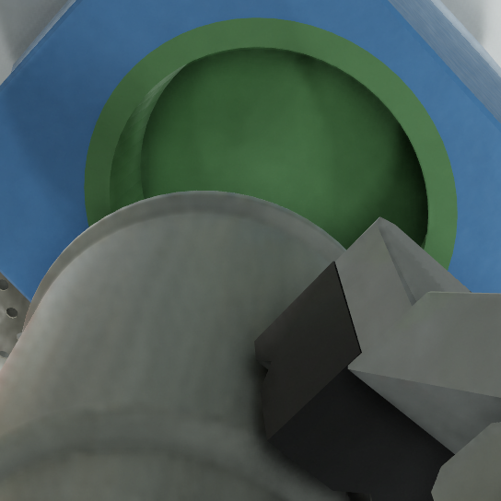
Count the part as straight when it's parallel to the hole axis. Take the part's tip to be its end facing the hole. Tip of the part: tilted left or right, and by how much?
Left by 10°
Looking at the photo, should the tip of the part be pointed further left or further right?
It should be pointed further right.
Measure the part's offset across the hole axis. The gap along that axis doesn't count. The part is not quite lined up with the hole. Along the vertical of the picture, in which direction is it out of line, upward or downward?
Downward
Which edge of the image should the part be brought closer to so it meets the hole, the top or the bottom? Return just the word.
top
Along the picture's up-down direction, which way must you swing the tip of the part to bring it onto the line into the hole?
Upward
